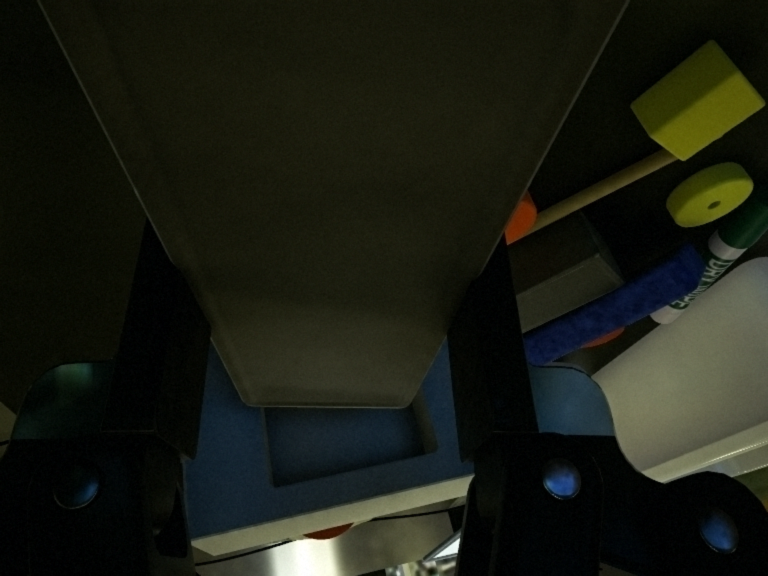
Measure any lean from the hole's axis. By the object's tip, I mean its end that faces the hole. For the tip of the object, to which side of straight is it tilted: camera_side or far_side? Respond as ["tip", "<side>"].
["tip", "far_side"]
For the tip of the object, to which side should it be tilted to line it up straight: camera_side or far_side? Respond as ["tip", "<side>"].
["tip", "camera_side"]
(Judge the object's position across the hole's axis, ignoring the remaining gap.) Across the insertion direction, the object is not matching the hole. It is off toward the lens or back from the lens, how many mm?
Back from the lens, 13 mm.
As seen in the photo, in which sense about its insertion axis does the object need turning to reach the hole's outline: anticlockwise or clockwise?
anticlockwise
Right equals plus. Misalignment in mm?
-6 mm
